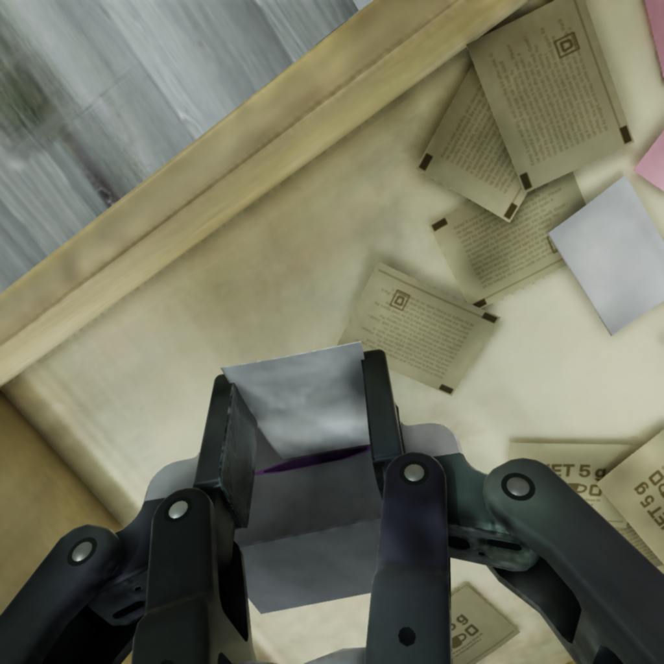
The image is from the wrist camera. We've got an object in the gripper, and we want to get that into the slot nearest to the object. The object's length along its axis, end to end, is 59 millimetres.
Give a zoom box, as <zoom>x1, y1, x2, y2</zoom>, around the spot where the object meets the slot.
<zoom>170, 260, 430, 520</zoom>
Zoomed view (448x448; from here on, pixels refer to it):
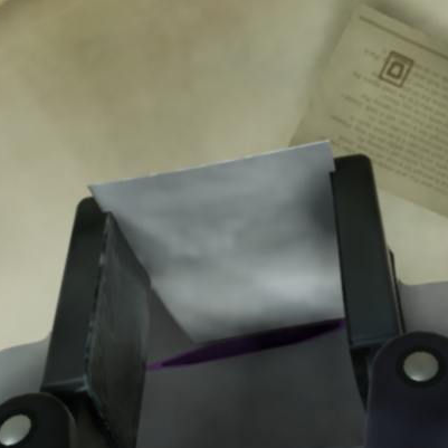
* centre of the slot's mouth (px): (250, 344)
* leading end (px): (281, 328)
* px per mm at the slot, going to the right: 4.9
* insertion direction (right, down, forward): [0.25, 0.78, 0.58]
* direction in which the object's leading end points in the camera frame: [0.21, 0.62, 0.76]
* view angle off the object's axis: 27 degrees
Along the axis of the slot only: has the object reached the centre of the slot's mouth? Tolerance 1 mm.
yes
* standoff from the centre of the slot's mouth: 1.0 mm
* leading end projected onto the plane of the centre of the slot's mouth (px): (282, 331)
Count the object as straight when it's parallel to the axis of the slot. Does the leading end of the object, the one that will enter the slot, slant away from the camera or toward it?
away
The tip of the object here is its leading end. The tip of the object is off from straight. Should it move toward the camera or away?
toward
